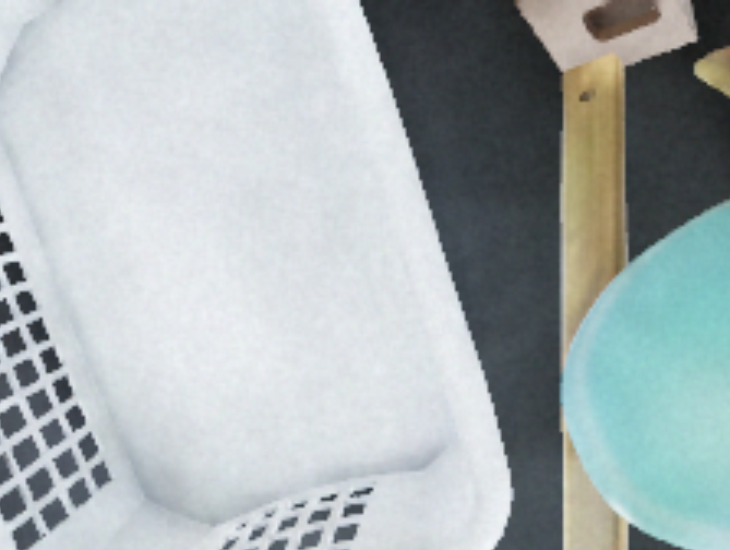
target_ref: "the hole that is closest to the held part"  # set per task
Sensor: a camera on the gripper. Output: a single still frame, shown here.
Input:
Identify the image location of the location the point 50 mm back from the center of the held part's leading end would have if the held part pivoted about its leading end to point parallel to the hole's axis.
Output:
(592, 145)
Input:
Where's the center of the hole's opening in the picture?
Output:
(621, 16)
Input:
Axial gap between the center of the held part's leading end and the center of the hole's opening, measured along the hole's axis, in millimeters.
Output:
Unclear at this size: probably 3 to 36 mm. A closer look would help.
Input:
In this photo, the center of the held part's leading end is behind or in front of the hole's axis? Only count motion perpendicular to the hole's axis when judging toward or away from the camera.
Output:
Behind
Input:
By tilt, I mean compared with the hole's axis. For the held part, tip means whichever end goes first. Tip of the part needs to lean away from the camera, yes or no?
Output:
Yes
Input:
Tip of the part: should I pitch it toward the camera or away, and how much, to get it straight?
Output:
Away, 8°
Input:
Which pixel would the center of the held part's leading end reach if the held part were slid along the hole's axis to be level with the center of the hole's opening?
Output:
(592, 46)
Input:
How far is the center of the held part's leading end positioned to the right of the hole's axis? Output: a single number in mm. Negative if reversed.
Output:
-9.3
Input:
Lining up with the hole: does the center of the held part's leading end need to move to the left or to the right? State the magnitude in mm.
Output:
Right, 9.3 mm
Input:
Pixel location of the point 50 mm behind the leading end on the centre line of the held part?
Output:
(593, 165)
